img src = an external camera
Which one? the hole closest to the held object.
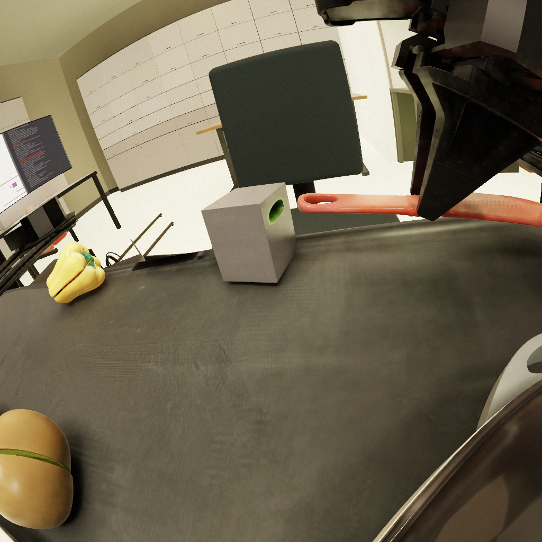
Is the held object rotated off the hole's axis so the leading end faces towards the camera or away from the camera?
towards
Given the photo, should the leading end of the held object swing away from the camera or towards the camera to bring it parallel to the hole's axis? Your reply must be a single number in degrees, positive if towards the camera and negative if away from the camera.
-5.1
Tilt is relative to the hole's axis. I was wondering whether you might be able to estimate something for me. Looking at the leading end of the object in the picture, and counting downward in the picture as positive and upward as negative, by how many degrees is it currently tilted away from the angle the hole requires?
-2.6°
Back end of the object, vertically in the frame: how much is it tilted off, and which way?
2.6°, down
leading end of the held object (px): (297, 202)
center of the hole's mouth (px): (276, 210)
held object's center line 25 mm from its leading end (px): (339, 202)
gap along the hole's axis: 0.015 m
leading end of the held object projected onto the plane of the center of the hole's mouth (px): (275, 204)
